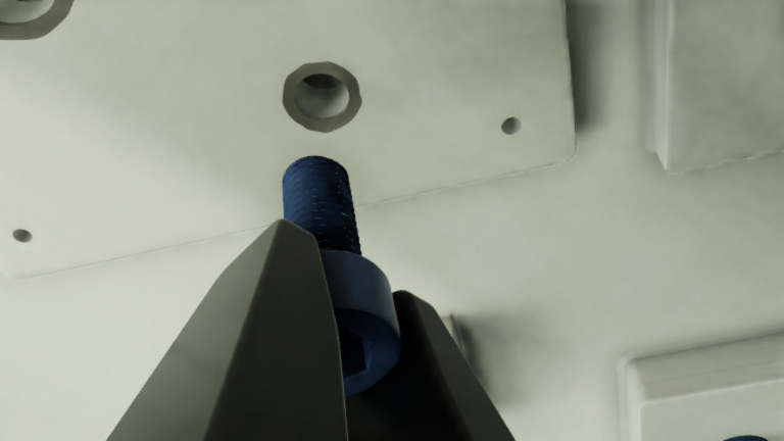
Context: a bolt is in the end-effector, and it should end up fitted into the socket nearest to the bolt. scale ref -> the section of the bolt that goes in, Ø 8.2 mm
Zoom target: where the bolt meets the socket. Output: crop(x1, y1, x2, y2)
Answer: crop(130, 0, 520, 390)
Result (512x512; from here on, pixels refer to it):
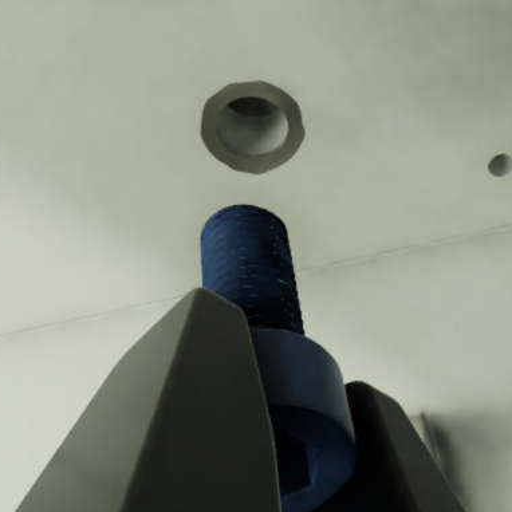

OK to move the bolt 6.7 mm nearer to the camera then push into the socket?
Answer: Not yet. That move goes the wrong way. Tilt the bolt's tail end 5° to the left and 4° further from the camera, pivoting on its leading end. Shift the bolt 6.7 mm further from the camera. Then slide it straight in.

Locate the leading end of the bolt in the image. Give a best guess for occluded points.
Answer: x=244, y=237

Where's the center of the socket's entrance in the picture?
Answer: x=252, y=128

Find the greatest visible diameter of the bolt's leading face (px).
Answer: 88

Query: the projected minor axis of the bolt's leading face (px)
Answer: 71

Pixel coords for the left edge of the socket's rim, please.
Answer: x=215, y=126

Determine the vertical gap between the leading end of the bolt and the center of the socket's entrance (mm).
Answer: 29.7

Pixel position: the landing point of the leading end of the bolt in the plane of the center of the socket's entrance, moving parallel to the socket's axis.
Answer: x=252, y=79

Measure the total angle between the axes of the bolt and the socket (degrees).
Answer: 6
